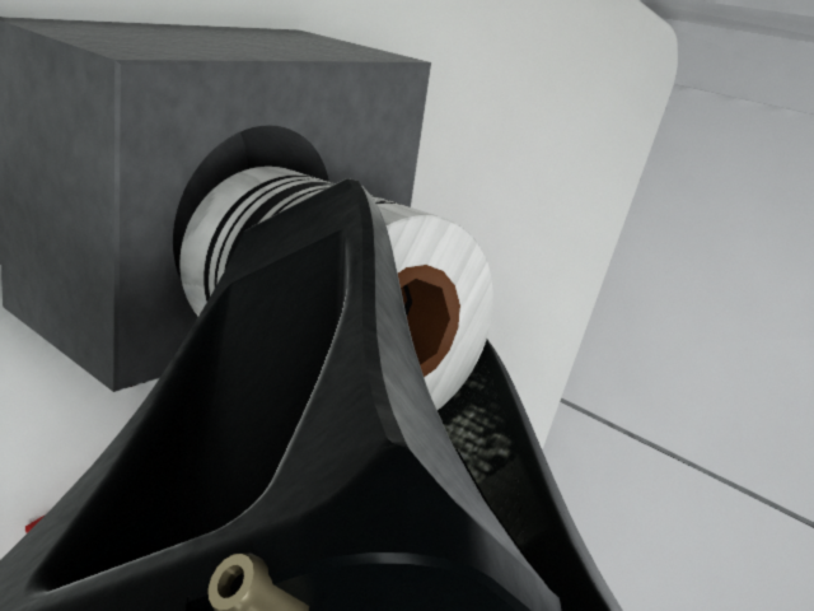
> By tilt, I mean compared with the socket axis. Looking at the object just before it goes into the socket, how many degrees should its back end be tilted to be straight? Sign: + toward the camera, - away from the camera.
-12°
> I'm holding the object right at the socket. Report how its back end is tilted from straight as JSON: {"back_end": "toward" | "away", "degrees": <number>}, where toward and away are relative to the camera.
{"back_end": "toward", "degrees": 12}
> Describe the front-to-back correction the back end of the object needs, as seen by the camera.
Leaning away from the camera
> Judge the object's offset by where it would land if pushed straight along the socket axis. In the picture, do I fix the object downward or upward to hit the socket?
Fix it upward in the picture.
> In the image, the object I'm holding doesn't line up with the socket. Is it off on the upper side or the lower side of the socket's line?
lower
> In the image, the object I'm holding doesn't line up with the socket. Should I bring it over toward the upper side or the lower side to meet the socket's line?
upper
